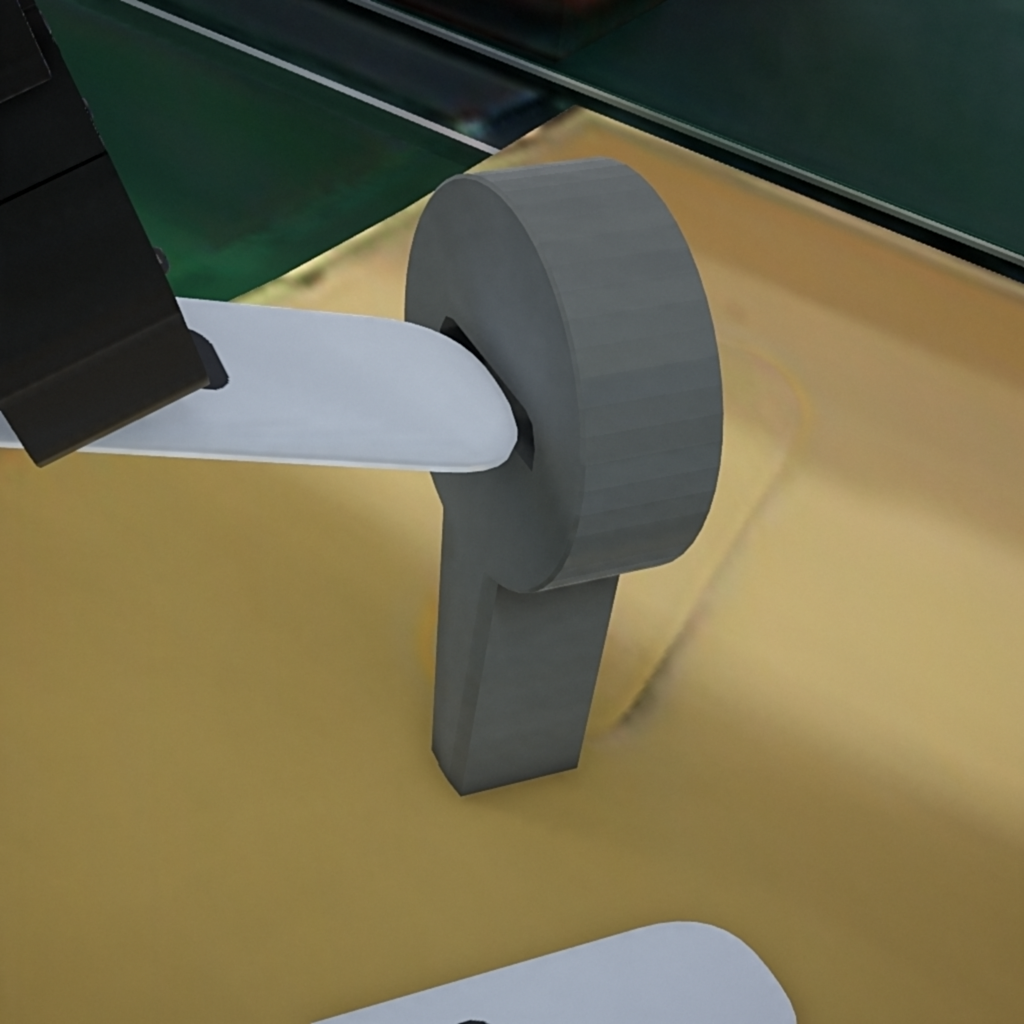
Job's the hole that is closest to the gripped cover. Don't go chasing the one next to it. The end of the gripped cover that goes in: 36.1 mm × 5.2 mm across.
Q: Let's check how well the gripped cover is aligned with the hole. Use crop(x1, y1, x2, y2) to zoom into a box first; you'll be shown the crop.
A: crop(90, 120, 610, 640)
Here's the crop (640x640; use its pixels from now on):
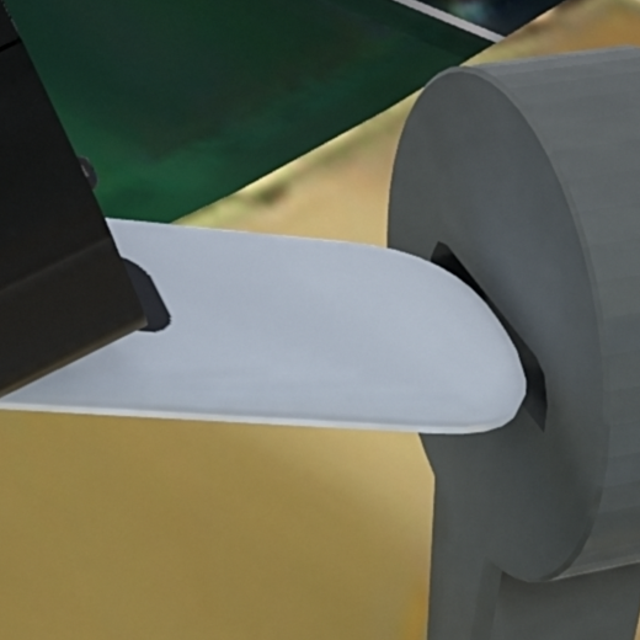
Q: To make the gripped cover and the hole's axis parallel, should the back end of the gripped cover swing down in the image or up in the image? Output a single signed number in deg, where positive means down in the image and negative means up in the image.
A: 11.9
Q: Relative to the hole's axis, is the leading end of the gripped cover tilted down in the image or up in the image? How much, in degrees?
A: down, 11.9°
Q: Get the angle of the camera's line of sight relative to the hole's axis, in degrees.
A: 66.8°
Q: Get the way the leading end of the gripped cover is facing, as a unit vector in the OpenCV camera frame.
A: [0.84, 0.04, 0.54]
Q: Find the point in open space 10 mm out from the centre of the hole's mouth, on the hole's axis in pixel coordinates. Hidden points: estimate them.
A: (423, 338)
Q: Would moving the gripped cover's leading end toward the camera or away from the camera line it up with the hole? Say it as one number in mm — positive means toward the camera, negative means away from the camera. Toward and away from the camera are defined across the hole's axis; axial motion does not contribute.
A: -8.9
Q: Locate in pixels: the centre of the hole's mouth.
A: (487, 327)
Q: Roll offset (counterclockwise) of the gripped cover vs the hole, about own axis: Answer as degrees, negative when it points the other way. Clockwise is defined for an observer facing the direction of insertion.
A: -5.5
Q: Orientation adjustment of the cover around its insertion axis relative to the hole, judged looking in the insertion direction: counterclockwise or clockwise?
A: counterclockwise
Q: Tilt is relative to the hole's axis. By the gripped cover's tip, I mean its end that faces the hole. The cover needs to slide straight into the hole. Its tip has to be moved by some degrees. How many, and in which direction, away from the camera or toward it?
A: 9.7 degrees, toward the camera.
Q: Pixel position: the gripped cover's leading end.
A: (505, 340)
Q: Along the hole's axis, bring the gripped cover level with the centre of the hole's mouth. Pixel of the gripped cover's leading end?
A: (514, 339)
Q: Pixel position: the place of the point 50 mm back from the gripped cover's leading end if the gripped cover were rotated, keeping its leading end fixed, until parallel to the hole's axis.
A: (166, 398)
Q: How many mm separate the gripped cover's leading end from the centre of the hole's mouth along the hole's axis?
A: 1.4 mm
